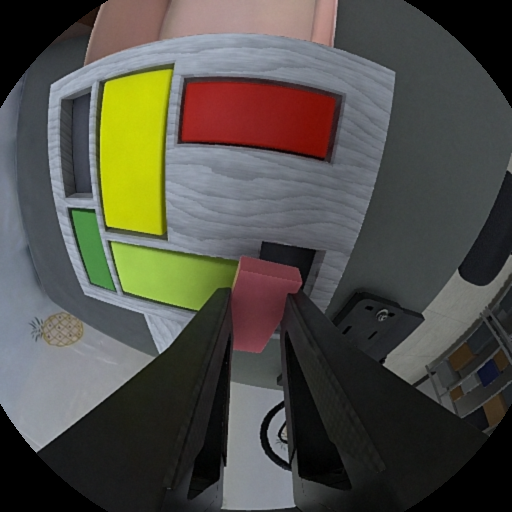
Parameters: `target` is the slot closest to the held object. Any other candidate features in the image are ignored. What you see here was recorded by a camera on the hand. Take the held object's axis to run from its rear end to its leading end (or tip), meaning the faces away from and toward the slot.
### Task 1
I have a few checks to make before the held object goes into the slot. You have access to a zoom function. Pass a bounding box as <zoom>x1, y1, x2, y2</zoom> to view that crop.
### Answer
<zoom>170, 200, 350, 380</zoom>
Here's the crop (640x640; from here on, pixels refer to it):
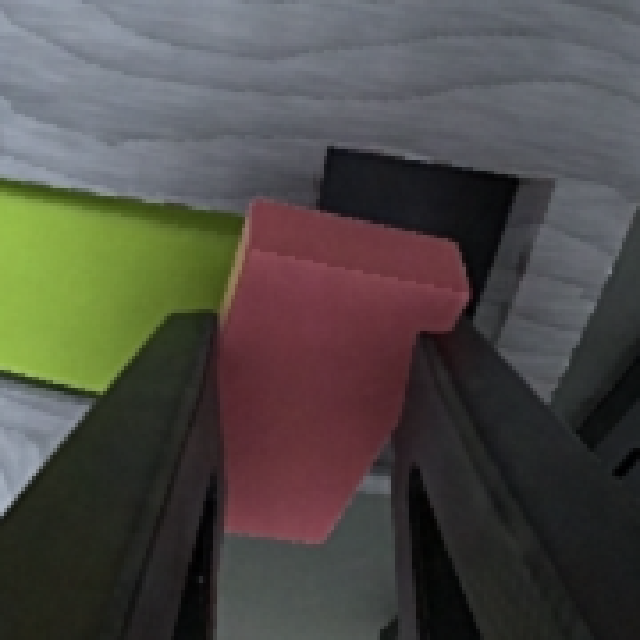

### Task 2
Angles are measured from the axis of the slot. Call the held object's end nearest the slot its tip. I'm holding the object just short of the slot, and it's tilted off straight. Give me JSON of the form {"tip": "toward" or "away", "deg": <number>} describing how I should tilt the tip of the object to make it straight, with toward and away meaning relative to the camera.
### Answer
{"tip": "away", "deg": 3}

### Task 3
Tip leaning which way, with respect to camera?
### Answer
Toward the camera.

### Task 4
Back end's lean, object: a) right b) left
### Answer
a

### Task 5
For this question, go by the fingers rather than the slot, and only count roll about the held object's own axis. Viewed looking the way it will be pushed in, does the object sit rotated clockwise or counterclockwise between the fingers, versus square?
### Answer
clockwise

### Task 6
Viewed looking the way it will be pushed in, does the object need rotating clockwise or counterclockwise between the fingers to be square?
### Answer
counterclockwise

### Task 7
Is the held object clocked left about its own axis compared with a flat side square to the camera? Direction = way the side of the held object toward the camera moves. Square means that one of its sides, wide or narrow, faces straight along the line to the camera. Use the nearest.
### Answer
No

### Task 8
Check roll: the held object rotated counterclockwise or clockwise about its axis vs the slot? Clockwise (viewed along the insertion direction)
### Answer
Clockwise

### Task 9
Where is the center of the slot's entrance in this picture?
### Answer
(392, 346)

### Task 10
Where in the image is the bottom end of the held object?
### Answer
(294, 378)

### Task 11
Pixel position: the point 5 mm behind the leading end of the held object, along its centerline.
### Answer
(294, 414)

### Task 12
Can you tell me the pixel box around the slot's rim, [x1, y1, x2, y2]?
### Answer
[271, 145, 552, 478]

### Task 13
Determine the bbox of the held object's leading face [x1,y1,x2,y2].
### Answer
[173, 192, 459, 496]

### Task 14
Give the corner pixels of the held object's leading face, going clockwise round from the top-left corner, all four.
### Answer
(252, 192), (459, 238), (321, 496), (173, 473)

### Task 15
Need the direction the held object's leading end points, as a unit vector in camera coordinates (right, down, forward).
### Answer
[-0.02, -0.56, 0.83]

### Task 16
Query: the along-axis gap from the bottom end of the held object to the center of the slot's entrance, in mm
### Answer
5.3 mm

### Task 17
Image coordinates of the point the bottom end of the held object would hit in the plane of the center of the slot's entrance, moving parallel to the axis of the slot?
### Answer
(297, 344)

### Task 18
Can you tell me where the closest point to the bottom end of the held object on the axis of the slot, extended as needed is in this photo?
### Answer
(393, 380)
